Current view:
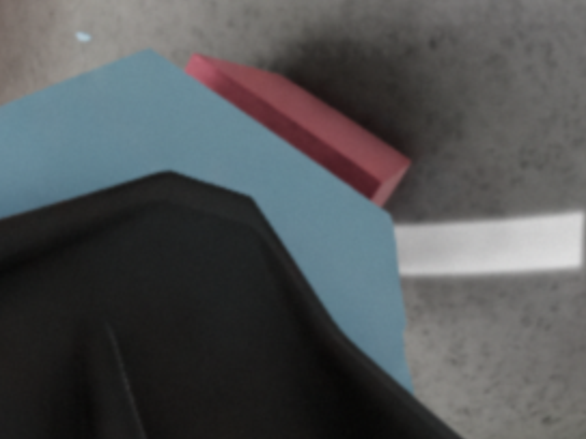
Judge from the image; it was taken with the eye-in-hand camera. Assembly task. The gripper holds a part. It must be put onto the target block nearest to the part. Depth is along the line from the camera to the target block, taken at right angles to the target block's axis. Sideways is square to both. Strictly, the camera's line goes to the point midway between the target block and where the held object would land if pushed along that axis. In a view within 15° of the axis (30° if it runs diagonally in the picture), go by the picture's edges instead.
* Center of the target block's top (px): [219, 207]
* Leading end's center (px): [193, 236]
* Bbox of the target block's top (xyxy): [104, 49, 384, 358]
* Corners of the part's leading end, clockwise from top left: [147, 45], [392, 214], [227, 369], [46, 239]
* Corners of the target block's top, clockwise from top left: [191, 49], [384, 182], [244, 358], [104, 218]
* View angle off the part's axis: 36°
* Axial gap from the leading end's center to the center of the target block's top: 18.4 mm
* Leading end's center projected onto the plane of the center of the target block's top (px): [234, 221]
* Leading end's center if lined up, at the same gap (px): [177, 219]
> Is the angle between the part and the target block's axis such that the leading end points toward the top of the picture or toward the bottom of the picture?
Up
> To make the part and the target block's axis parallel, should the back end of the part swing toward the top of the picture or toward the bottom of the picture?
Up
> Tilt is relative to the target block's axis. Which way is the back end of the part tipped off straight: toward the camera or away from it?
The back end is tipped toward the camera.
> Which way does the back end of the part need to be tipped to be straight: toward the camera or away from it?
The back end needs to be tipped away from the camera.
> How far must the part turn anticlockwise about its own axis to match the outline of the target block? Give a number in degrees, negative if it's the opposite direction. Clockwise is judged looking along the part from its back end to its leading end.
+6
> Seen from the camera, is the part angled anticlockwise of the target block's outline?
No
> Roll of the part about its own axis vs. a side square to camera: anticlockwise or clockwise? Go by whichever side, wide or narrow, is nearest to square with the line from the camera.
Clockwise
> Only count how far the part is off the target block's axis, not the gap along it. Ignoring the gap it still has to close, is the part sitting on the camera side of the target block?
Yes
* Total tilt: 23°
